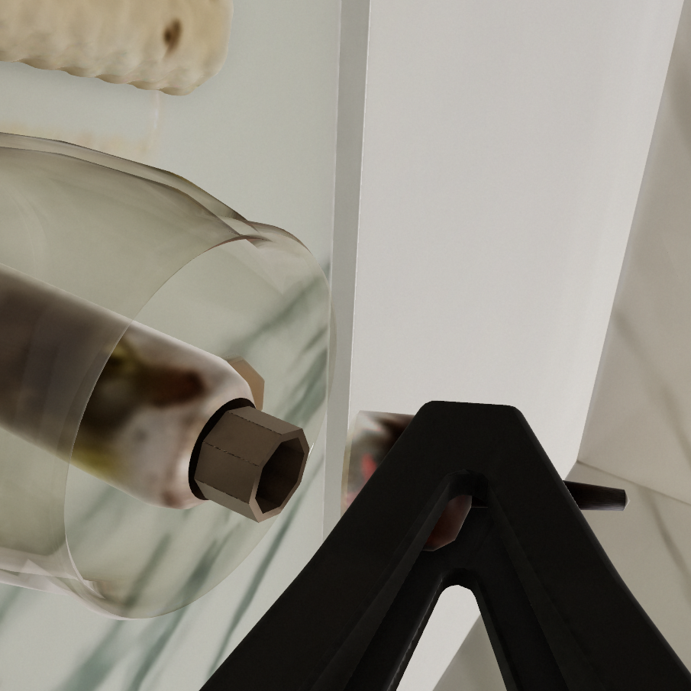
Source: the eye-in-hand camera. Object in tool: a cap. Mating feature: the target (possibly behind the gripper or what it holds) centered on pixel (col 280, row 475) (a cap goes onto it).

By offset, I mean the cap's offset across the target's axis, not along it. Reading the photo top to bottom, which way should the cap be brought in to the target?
Toward the bottom
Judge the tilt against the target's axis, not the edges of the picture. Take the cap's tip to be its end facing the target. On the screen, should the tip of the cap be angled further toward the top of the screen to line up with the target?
Yes
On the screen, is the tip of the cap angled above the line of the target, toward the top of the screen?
No
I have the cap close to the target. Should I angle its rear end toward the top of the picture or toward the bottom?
Bottom
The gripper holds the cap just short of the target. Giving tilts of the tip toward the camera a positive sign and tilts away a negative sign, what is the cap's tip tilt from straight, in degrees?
+15°
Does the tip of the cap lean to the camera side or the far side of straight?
It leans to the camera side, by 15°.
